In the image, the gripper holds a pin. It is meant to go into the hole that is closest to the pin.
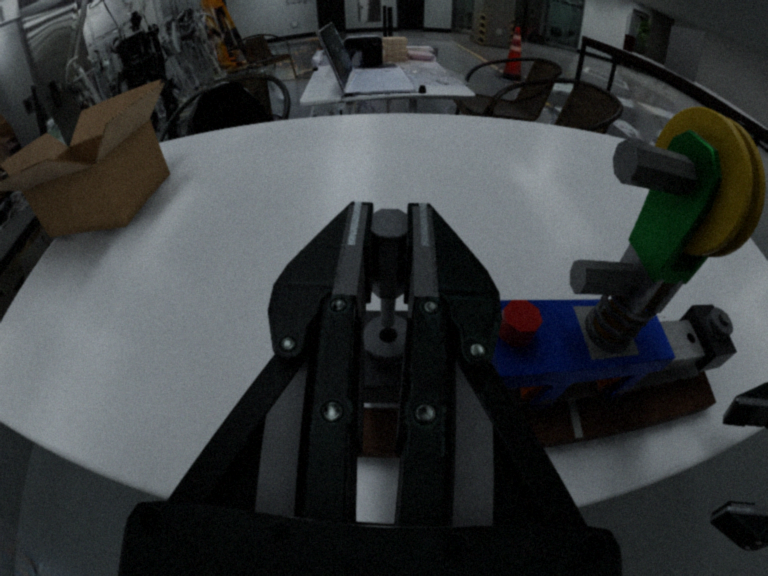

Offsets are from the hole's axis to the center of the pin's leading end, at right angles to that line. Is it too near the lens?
Yes

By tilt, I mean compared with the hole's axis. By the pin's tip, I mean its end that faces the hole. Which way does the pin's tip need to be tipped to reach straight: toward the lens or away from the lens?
Toward the lens, by 2°.

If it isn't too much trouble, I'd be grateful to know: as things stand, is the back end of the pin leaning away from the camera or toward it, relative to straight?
Toward
